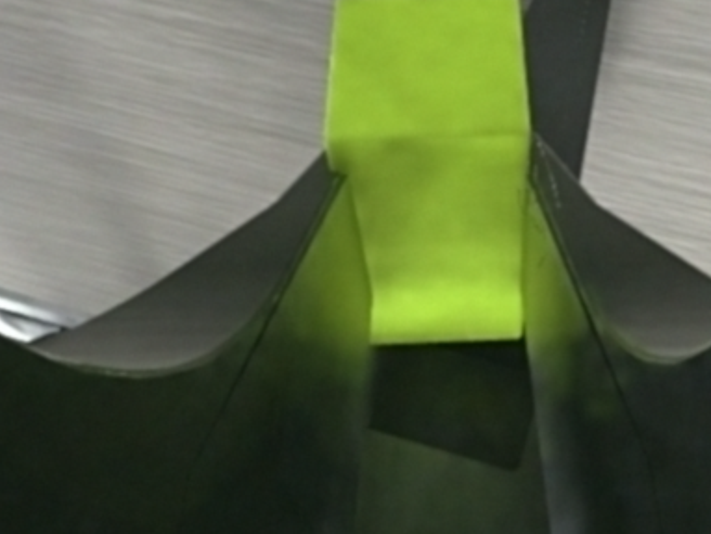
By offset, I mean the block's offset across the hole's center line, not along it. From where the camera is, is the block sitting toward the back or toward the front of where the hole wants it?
back
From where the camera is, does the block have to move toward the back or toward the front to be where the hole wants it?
front
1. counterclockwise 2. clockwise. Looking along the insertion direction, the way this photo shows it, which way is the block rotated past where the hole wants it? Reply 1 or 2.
1
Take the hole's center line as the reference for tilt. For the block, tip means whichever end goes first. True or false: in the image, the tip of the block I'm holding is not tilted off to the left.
True
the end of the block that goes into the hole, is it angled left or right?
right
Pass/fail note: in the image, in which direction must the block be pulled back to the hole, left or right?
Right
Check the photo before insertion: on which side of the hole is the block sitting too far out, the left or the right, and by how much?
The left, 1.8 mm
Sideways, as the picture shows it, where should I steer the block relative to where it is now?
Further right
